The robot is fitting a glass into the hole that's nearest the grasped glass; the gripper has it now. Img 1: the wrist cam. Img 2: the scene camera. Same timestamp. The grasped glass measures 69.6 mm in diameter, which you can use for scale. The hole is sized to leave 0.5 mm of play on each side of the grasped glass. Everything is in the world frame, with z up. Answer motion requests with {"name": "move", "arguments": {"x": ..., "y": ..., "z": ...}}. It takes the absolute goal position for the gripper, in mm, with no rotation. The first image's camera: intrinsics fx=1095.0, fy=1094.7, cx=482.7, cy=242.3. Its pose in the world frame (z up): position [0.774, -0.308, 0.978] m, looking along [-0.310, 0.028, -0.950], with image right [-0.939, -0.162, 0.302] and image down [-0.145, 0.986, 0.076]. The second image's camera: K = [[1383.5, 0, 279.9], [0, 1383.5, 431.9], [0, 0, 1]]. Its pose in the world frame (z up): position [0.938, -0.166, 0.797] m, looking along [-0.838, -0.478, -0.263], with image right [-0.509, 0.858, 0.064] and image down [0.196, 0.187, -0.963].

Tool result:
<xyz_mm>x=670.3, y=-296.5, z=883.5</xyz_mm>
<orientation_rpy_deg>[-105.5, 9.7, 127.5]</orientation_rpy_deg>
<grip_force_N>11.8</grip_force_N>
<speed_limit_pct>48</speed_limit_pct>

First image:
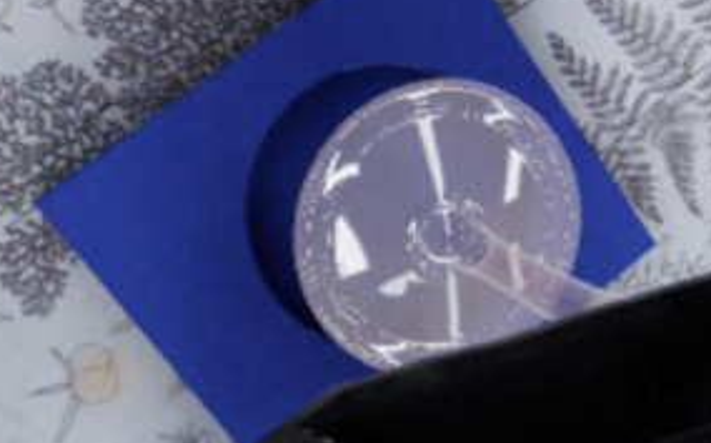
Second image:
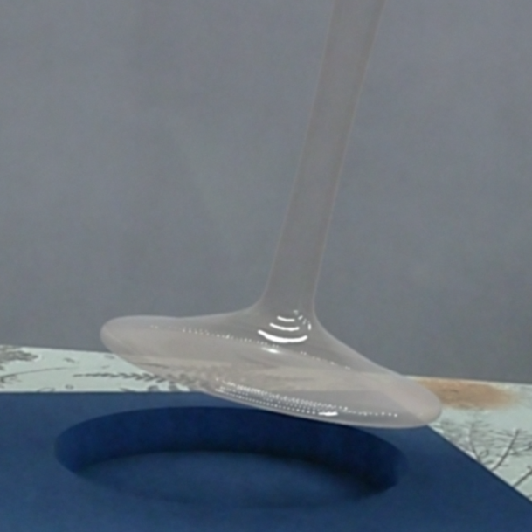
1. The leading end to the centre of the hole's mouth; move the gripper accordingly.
{"name": "move", "arguments": {"x": 678.6, "y": -299.4, "z": 868.9}}
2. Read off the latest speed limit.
48%
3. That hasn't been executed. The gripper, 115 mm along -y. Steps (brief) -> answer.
Now at x=670.3, y=-296.5, z=883.5
Move by x=0.0, y=-115.0, z=0.0
x: 670.3 + 0.0 = 670.3
y: -296.5 - 115.0 = -411.5
z: 883.5 + 0.0 = 883.5
Final answer: {"name": "move", "arguments": {"x": 670.3, "y": -411.5, "z": 883.5}}
